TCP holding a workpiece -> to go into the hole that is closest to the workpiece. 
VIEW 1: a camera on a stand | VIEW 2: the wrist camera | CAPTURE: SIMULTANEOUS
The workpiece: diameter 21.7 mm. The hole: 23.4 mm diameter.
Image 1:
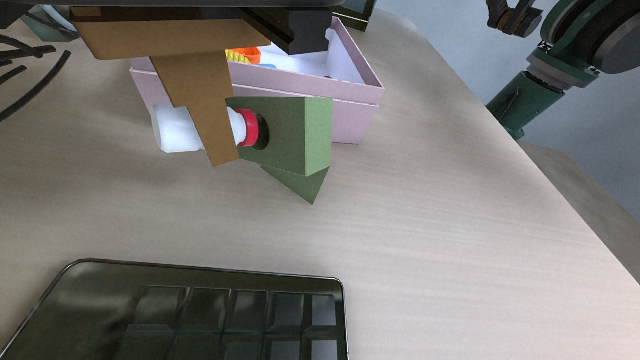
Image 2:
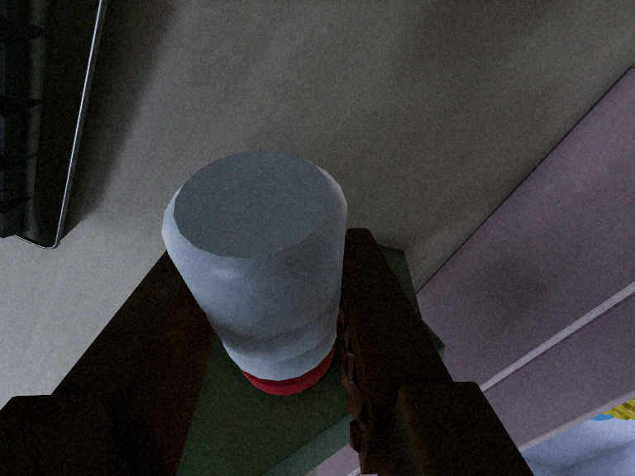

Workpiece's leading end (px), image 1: [250, 127]
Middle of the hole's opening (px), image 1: [256, 131]
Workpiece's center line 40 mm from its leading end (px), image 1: [166, 127]
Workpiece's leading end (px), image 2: [286, 345]
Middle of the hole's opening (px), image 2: [291, 340]
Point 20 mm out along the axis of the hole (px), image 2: [261, 302]
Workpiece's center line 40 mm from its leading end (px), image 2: [258, 219]
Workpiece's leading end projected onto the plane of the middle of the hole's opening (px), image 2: [292, 352]
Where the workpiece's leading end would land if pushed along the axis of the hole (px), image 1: [256, 126]
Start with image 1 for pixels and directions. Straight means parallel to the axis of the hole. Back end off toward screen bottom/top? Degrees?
Toward screen top, 6°
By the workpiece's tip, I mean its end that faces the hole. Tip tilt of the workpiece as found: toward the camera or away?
As found, the tip is tilted 10° toward the camera.
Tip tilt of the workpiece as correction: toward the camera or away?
As correction, the tip should be tilted 10° away from the camera.
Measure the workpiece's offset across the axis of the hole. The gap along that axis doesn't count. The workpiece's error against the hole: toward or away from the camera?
Toward
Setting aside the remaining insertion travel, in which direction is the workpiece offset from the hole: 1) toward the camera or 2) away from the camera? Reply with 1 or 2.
1
